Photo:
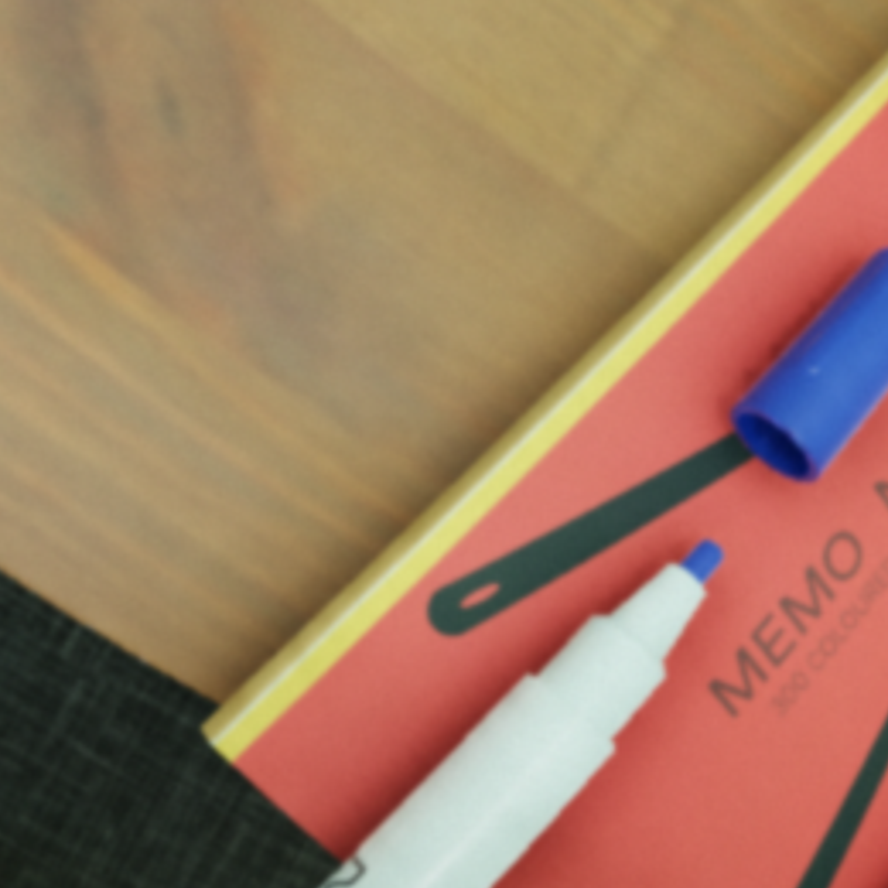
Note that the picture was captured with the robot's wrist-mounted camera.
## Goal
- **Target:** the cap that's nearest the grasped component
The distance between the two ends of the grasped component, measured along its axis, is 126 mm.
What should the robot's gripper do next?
Shift the grasped component 3.1 mm left. Then push it straight in.
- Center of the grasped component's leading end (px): (715, 546)
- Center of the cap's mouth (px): (773, 445)
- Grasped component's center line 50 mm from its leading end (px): (457, 833)
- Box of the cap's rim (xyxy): [737, 412, 809, 476]
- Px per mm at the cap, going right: 7.4
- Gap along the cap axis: 15.5 mm
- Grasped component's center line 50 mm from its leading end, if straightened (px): (452, 829)
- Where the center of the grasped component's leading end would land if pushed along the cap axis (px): (787, 463)
